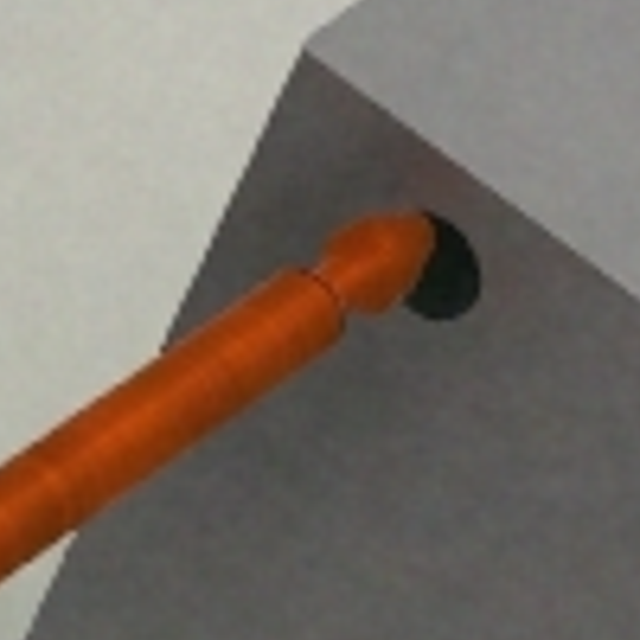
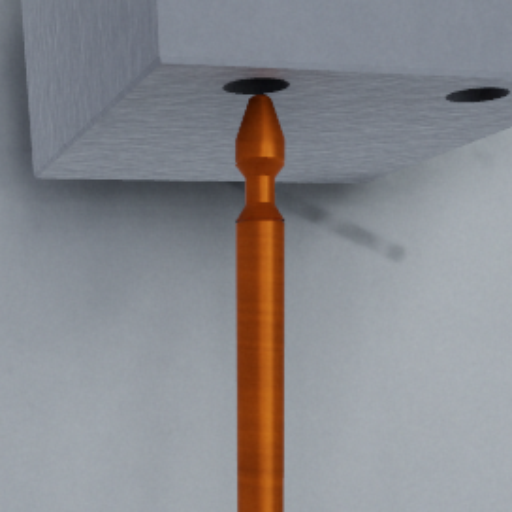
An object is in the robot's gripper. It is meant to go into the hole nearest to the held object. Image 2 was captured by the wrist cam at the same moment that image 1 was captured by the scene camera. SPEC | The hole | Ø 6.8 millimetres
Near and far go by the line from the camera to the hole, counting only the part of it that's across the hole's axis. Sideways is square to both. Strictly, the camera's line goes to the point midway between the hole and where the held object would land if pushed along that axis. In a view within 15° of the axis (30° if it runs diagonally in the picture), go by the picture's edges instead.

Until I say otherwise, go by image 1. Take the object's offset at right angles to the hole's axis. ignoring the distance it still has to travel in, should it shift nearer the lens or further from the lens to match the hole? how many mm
further from the lens, 3 mm
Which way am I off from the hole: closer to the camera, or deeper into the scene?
Closer to the camera.
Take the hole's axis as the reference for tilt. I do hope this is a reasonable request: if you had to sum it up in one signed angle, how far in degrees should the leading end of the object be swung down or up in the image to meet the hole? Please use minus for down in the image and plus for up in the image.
+2°
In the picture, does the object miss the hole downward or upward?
It misses upward in the picture.
